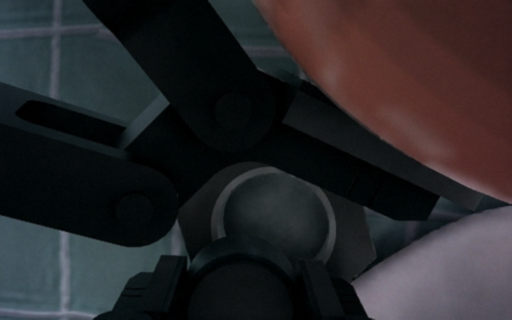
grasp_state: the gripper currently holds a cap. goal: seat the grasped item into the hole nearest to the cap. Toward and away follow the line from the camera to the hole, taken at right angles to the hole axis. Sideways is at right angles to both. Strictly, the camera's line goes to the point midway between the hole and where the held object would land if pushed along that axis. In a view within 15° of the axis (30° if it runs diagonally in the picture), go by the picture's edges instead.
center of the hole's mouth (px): (272, 228)
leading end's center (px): (240, 287)
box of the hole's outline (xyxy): [217, 173, 329, 283]
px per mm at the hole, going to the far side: 3.5
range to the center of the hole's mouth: 15.9 cm
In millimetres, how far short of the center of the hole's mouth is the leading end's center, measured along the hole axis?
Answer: Can't tell exactly when looking along the axis: about 0 to 14 mm. A side view would help.
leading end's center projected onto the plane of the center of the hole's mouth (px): (242, 282)
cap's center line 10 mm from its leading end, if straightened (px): (235, 299)
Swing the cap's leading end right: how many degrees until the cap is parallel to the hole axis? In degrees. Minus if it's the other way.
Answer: 9
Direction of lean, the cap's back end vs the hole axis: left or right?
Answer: right
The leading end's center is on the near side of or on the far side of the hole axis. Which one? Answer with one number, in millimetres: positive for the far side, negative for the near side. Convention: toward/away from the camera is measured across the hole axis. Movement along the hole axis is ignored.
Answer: 17.7
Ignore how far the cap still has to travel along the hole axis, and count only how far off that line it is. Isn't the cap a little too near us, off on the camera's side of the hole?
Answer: No
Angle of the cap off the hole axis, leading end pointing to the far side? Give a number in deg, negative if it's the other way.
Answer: -1
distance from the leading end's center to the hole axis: 17.8 mm
